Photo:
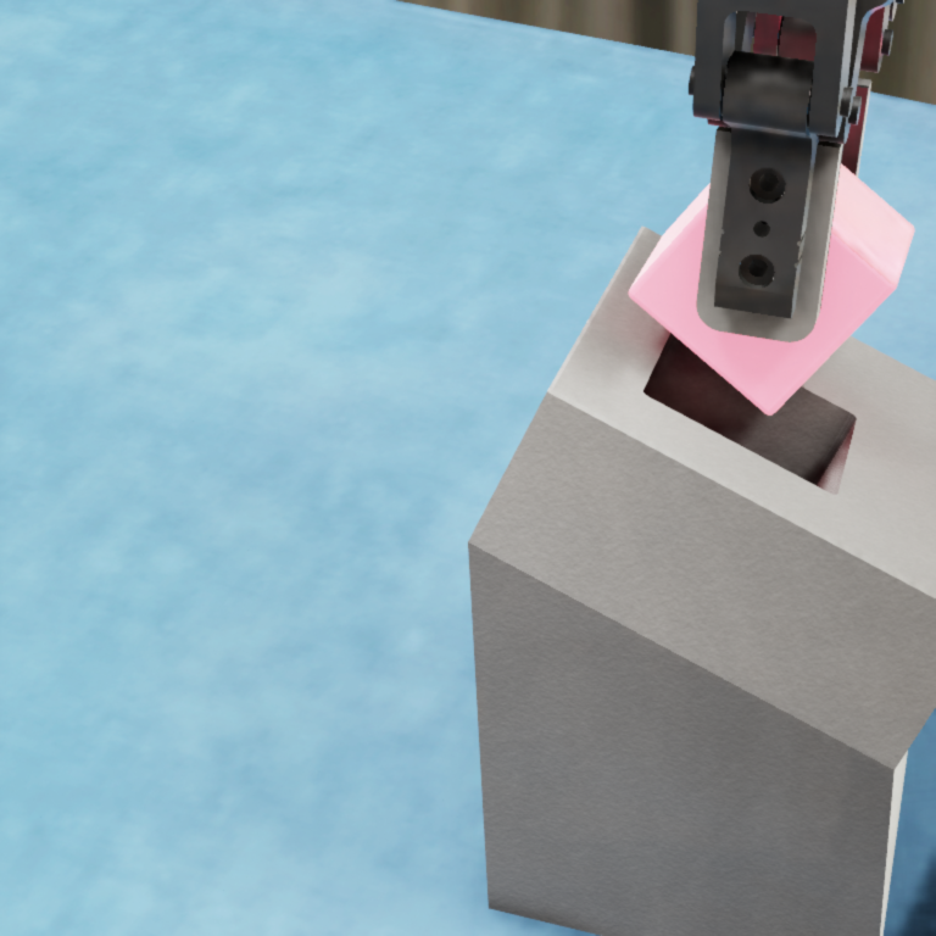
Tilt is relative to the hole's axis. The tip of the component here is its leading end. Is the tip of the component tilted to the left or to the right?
The tip is tilted to the left.

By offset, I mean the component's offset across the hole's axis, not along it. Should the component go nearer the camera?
Yes

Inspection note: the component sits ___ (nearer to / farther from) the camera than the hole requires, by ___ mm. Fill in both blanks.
Farther from, 13.5 mm

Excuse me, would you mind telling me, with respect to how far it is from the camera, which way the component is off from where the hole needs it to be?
Too far from the camera

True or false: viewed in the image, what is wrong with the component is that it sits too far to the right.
False

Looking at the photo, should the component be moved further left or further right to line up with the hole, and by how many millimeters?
Further right, 14.1 mm
